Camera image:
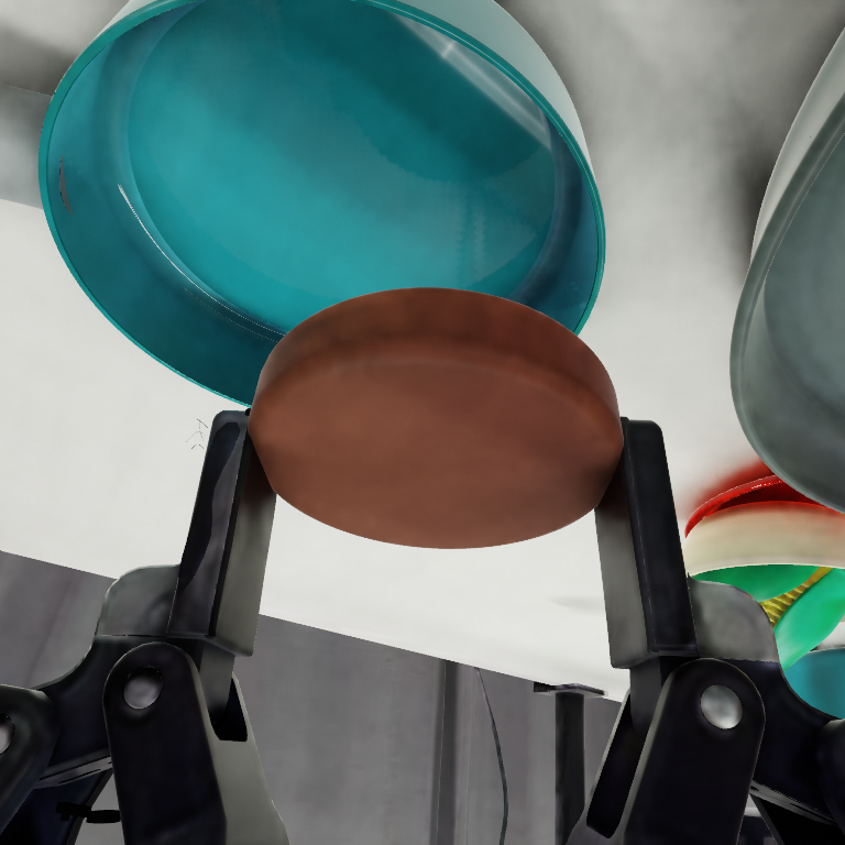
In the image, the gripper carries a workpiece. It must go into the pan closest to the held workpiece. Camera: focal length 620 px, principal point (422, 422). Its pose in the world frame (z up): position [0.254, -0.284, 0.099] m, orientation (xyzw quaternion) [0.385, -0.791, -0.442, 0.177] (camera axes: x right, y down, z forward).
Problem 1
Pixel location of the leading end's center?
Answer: (438, 413)
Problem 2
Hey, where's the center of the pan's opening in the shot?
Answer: (330, 284)
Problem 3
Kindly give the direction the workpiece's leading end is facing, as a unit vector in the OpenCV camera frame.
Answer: [0.06, -0.82, 0.58]
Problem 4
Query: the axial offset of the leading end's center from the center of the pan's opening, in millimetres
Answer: 31.6
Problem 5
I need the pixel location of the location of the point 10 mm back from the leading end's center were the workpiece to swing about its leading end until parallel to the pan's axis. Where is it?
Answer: (435, 460)
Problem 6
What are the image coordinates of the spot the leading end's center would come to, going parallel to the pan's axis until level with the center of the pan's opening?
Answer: (445, 290)
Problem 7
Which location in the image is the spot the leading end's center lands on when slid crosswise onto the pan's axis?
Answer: (306, 405)
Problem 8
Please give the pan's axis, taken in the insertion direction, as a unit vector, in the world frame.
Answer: [0.00, 0.00, -1.00]
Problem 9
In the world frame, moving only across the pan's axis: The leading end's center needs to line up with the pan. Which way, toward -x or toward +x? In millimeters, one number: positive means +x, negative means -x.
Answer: 16.1
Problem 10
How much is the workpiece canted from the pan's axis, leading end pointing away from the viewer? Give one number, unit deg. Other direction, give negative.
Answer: 2
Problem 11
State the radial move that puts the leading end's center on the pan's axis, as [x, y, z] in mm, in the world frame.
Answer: [16.1, 18.6, 0.0]
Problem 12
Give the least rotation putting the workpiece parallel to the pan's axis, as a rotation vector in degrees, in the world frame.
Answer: [-1, -1, 0]
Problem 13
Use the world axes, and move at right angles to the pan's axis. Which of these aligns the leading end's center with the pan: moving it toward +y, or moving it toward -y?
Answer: +y
